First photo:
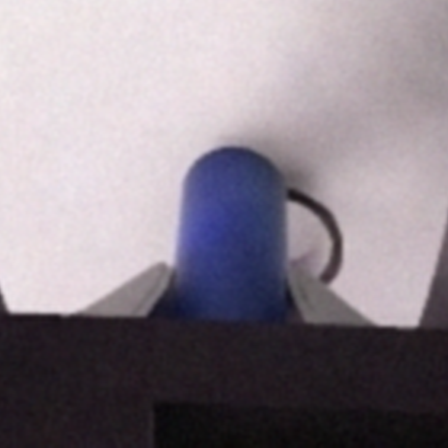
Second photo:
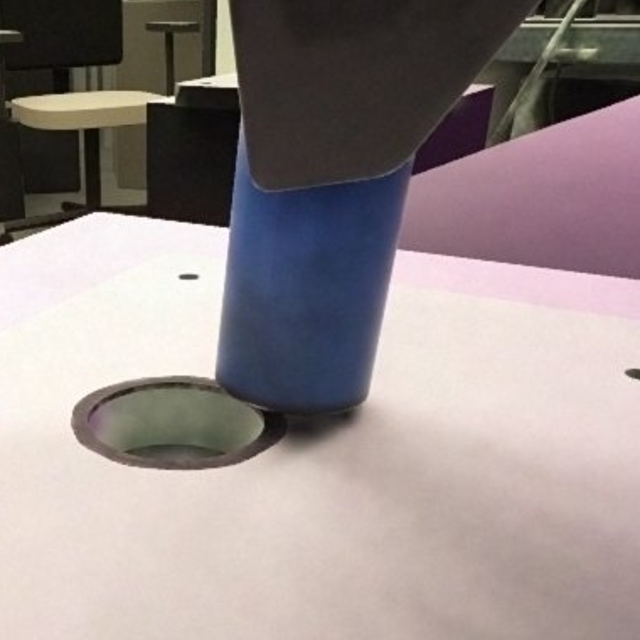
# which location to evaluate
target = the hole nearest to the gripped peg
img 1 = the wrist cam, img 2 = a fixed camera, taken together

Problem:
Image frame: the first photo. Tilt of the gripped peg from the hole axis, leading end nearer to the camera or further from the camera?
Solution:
Further
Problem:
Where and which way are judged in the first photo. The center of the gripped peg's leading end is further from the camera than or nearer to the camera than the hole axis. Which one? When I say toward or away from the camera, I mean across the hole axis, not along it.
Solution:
Nearer
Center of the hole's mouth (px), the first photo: x=273, y=249
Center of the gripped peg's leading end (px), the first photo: x=233, y=192
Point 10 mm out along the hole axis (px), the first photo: x=275, y=298
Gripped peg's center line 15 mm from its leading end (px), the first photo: x=231, y=259
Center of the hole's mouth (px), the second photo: x=175, y=417
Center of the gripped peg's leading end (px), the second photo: x=290, y=385
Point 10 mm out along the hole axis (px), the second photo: x=176, y=326
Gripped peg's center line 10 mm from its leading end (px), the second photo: x=303, y=294
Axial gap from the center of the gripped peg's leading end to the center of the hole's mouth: 1.7 mm
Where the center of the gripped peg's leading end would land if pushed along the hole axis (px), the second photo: x=288, y=399
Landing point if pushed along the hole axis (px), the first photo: x=234, y=185
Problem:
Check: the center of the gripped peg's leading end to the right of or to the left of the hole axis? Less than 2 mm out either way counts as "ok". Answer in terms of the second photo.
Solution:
Right
